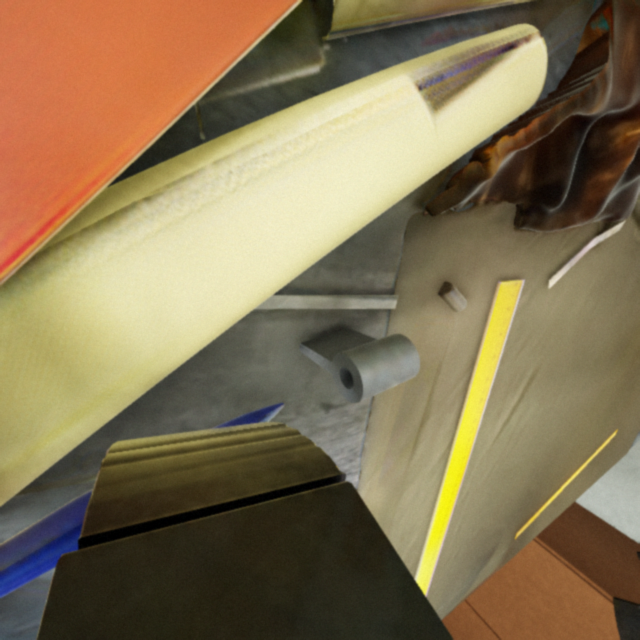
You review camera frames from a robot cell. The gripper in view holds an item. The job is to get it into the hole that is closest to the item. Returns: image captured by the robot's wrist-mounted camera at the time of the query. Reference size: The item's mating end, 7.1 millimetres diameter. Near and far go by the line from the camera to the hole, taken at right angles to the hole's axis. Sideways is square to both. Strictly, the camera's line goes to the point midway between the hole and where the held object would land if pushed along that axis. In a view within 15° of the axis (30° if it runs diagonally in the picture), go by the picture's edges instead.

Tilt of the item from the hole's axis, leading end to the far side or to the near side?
Far side
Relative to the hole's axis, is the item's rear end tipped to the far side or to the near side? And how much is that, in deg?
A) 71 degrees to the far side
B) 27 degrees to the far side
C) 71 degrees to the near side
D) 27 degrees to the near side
D
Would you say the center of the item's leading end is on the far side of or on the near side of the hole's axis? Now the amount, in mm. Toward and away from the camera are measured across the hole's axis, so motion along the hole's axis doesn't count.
Far side, 0.2 mm
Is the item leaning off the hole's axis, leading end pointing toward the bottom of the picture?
No
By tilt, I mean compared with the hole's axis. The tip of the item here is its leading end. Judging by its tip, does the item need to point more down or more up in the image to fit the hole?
down
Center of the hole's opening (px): [346, 378]
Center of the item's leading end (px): [283, 404]
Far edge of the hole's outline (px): [341, 380]
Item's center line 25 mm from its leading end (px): [227, 437]
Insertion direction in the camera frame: [0.84, -0.23, 0.50]
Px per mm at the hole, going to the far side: 1.3
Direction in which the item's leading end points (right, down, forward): [0.52, -0.14, 0.84]
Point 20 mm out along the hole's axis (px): [301, 396]
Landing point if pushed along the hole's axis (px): [346, 379]
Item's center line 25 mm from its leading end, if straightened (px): [209, 433]
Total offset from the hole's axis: 0.4 mm
